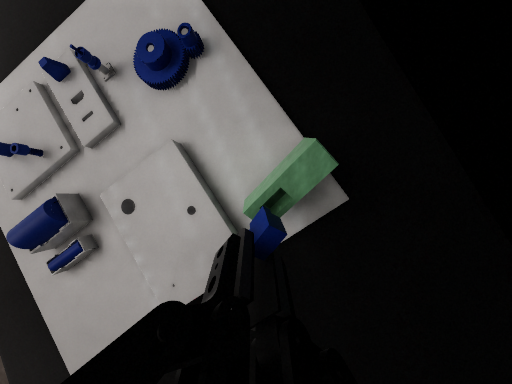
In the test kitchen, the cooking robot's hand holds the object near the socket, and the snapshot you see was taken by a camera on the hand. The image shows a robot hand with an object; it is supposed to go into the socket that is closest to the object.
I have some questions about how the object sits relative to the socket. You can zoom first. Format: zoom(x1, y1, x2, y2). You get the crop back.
zoom(200, 140, 320, 260)
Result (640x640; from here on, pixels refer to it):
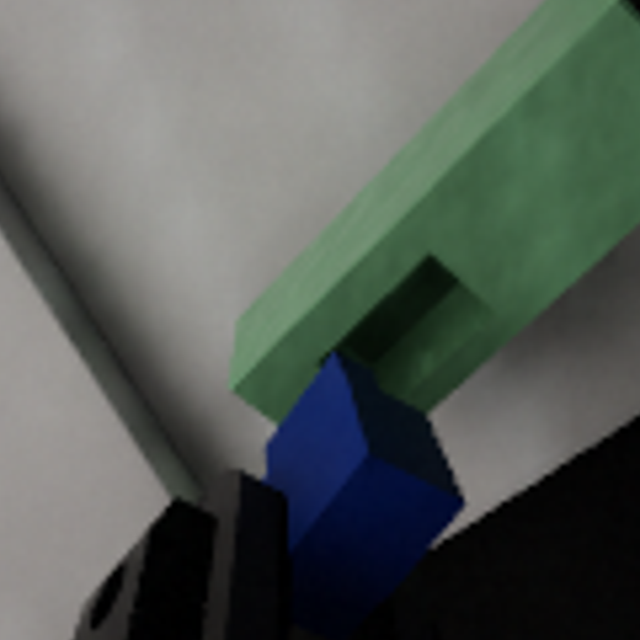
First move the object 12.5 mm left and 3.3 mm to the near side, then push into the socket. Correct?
No. That move goes the wrong way. Swing the object's tail end 4° left and 2° to the near side, pivoting on its leading end. Twist it 9° clockwise, as seen from its tail end. Shift the object 12.5 mm right and 3.3 mm to the near side. Then guide it straight in.
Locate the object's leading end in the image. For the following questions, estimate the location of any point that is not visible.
(324, 412)
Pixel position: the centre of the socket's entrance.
(405, 338)
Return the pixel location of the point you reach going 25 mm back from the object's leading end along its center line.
(354, 547)
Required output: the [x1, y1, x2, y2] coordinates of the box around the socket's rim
[316, 252, 496, 417]
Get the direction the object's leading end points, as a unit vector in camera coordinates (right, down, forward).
[-0.09, -0.38, 0.92]
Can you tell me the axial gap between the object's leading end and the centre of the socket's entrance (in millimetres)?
9.8 mm
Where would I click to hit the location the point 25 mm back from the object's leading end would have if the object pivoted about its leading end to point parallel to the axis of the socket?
(336, 542)
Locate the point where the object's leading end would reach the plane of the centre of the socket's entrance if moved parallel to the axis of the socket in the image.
(320, 376)
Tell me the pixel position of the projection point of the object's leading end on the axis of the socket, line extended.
(416, 372)
